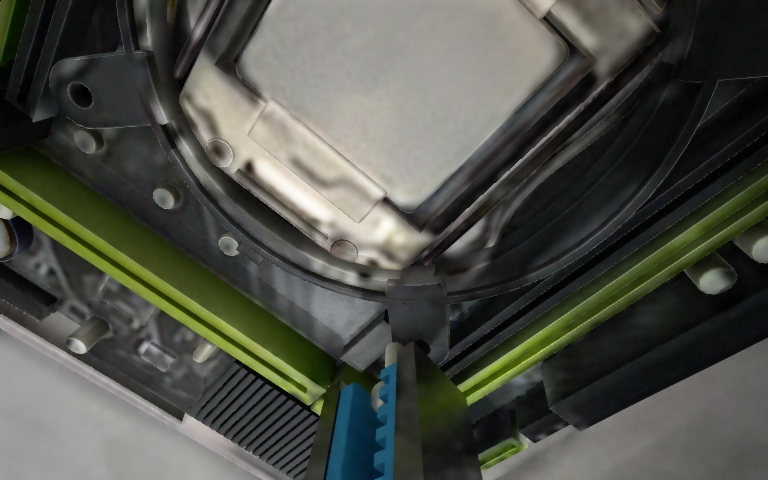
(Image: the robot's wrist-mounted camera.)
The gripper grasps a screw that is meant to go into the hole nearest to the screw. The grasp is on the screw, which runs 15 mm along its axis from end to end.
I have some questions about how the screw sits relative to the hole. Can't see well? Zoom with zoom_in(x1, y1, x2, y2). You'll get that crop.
zoom_in(350, 280, 460, 390)
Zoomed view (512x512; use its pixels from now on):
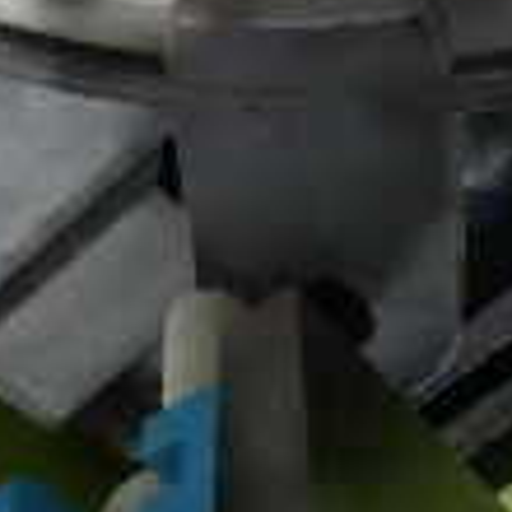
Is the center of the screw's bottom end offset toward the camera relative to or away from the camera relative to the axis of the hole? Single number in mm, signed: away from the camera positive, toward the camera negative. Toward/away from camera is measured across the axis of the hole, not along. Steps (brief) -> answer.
Leading end at (210, 315), hole at (327, 318)
Gap along the axis ≈ 0.5 mm
Pushed straight in, it lands at (211, 308)
Its miss has a component of 10.5 px away from the camera
Scale that way ≈ 16.55 px/mm
Offset = 10.5 / 16.55 = 0.6 mm
Final answer: +0.6
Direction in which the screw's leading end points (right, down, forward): [0.04, -0.49, 0.87]
